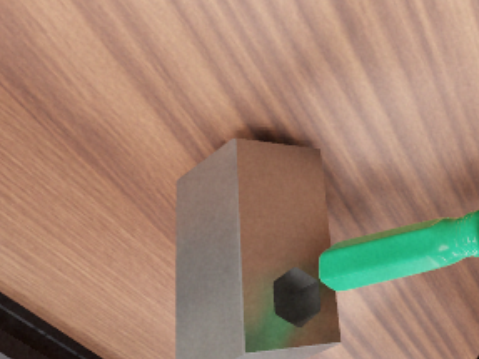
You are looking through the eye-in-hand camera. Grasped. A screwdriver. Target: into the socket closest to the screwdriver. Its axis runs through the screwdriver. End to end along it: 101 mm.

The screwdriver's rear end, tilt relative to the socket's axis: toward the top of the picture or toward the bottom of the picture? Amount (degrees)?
down, 9°
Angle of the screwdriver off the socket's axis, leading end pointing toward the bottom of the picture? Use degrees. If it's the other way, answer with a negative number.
-9
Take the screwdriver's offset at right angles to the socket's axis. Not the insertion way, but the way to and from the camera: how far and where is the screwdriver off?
8 mm too far from the camera
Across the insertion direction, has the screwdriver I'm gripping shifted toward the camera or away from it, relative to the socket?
It has shifted away from the camera.
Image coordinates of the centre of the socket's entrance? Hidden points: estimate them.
(297, 296)
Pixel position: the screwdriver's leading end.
(330, 268)
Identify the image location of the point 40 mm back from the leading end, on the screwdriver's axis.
(449, 240)
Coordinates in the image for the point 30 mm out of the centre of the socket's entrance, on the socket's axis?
(376, 256)
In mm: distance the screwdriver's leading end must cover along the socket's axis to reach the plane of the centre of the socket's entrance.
6 mm
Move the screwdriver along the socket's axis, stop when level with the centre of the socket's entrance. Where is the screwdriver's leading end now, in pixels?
(317, 275)
